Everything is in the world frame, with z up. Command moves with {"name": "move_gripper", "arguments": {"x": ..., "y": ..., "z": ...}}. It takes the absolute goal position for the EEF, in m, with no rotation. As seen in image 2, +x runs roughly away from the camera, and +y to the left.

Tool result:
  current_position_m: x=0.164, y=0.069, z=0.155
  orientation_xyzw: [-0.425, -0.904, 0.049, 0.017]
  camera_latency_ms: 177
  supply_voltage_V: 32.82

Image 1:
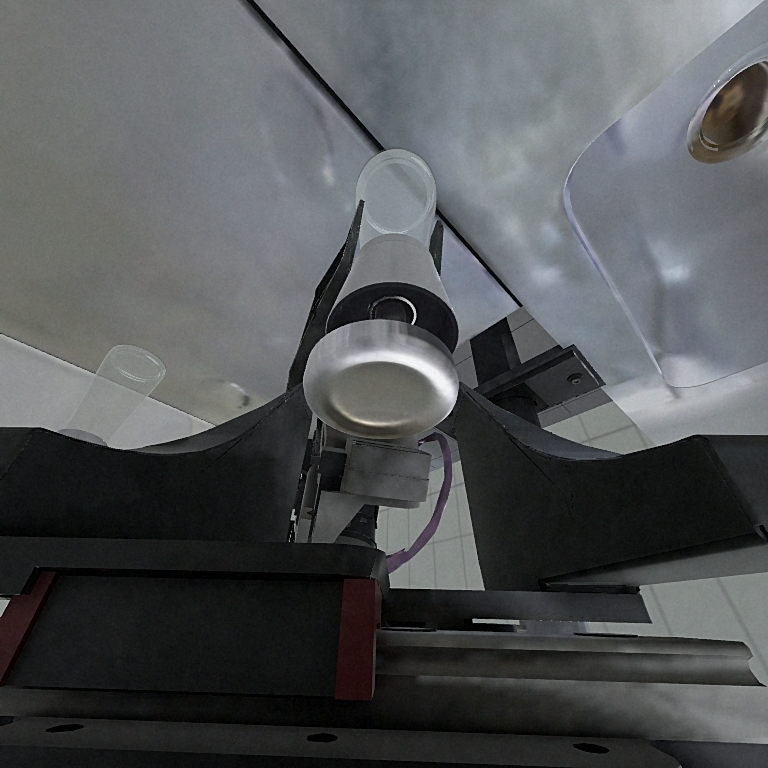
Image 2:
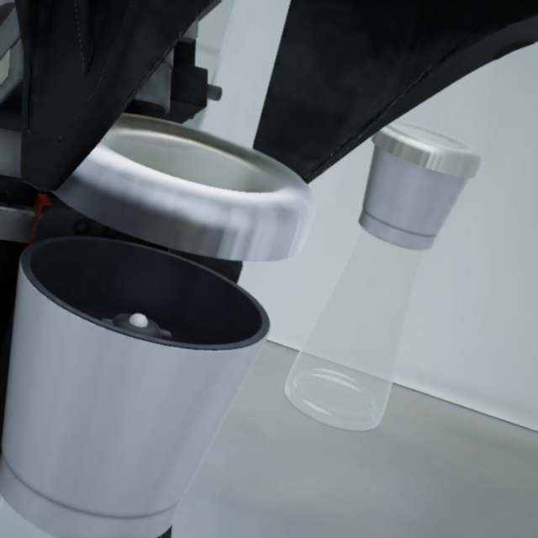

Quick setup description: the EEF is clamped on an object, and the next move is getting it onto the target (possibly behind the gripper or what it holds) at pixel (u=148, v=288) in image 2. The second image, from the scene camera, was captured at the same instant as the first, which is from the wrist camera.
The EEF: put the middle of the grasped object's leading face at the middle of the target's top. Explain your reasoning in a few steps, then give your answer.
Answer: Now at x=0.164, y=0.069, z=0.155
Move by x=-0.006, y=0.000, z=-0.020
x: 0.164 - 0.006 = 0.158
y: 0.069 + 0.000 = 0.069
z: 0.155 - 0.020 = 0.135
Answer: {"name": "move_gripper", "arguments": {"x": 0.158, "y": 0.069, "z": 0.135}}
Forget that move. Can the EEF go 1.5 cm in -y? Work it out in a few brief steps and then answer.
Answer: Now at x=0.164, y=0.069, z=0.155
Move by x=0.000, y=-0.015, z=0.000
x: 0.164 + 0.000 = 0.164
y: 0.069 - 0.015 = 0.054
z: 0.155 + 0.000 = 0.155
Answer: {"name": "move_gripper", "arguments": {"x": 0.164, "y": 0.054, "z": 0.155}}
